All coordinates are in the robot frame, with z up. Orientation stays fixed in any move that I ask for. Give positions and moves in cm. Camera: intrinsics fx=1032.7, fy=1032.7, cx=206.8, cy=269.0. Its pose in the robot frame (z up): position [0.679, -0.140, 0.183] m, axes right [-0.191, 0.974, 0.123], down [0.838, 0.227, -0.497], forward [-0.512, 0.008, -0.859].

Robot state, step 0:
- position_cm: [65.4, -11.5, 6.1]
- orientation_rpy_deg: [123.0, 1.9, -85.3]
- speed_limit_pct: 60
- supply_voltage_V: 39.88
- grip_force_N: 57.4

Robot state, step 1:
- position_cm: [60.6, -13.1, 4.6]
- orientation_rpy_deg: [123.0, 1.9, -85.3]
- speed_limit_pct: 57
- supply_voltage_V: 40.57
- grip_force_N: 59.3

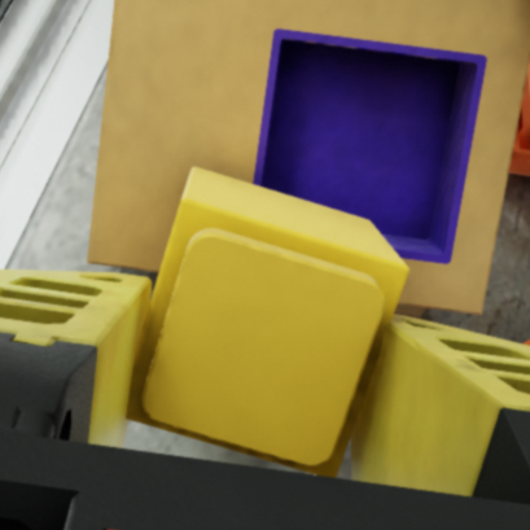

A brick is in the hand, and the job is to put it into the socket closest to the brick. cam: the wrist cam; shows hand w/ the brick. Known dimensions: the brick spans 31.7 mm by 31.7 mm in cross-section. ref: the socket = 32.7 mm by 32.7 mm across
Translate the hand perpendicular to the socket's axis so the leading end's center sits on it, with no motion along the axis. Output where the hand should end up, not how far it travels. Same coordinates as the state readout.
[58.7, -11.8, 6.4]
